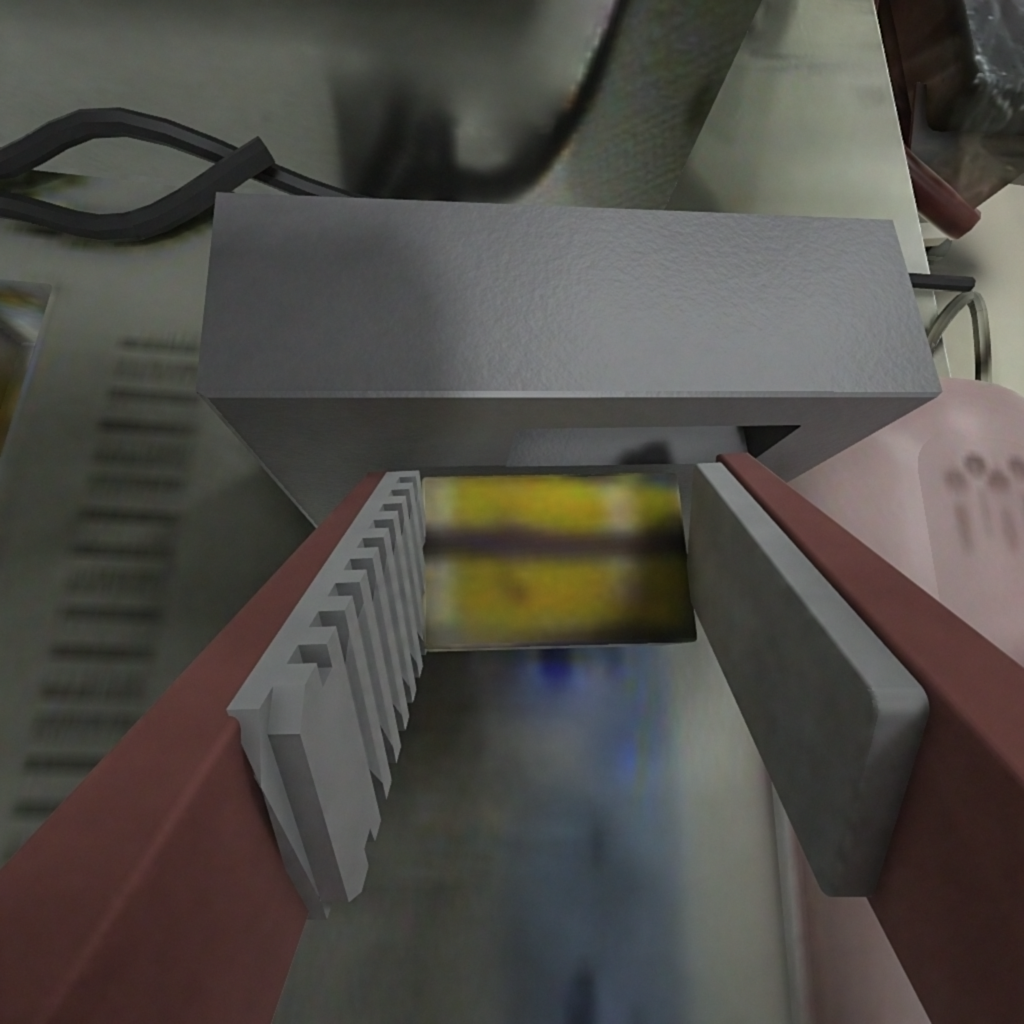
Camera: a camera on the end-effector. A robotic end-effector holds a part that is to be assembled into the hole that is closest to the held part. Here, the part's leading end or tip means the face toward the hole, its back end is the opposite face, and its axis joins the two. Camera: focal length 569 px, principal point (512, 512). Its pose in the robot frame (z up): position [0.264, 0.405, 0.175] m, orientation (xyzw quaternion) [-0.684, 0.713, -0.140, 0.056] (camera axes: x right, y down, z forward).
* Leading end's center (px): (546, 485)
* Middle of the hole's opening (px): (646, 446)
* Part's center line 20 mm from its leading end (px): (557, 629)
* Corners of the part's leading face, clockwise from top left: (420, 474), (678, 471), (650, 494), (423, 498)
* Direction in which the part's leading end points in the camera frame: [-0.06, -0.96, 0.26]
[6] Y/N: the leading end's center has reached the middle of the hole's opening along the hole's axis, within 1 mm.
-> No
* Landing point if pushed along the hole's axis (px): (544, 456)
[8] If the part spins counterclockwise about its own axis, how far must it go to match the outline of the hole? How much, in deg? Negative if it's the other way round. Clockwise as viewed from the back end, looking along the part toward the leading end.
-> 1
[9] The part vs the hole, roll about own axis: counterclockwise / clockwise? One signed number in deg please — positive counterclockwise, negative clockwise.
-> -1
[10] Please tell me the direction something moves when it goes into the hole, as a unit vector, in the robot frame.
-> [1.00, 0.00, 0.00]
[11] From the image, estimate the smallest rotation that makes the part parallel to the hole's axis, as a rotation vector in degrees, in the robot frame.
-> [0, 1, 0]
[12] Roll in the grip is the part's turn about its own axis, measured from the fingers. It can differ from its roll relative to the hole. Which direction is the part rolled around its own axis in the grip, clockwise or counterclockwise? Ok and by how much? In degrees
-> Clockwise, 11 deg
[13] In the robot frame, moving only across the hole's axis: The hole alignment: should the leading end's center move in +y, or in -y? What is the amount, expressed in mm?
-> -y, 14 mm
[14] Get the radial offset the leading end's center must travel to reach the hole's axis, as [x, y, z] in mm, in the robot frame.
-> [0.0, -14.1, 3.2]
